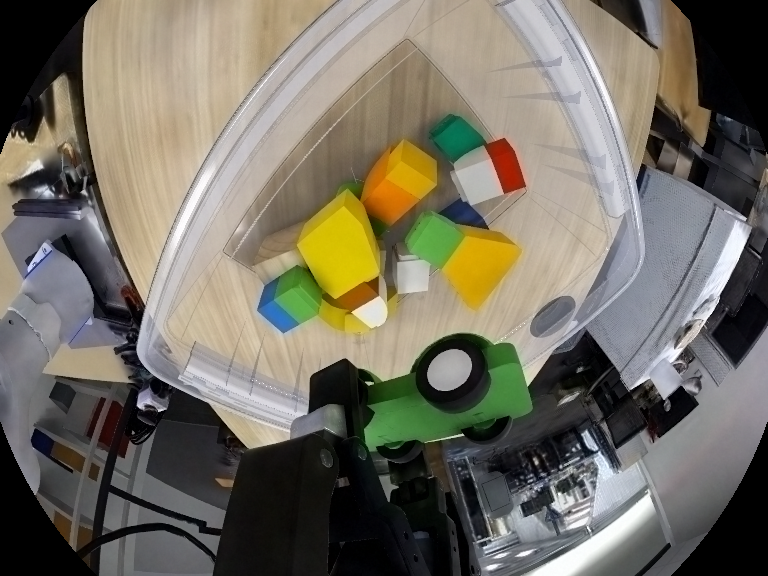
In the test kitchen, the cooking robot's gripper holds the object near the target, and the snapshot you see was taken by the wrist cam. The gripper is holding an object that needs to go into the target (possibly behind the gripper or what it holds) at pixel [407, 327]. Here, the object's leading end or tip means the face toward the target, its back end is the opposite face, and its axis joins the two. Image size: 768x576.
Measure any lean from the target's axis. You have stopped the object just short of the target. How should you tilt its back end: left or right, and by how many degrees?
Right, 9.0°
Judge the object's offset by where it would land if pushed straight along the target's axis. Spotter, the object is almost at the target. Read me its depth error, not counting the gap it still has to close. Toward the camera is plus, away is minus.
-9.9 mm
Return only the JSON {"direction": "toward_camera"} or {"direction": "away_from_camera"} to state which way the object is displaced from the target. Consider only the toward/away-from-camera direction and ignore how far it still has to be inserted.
{"direction": "away_from_camera"}
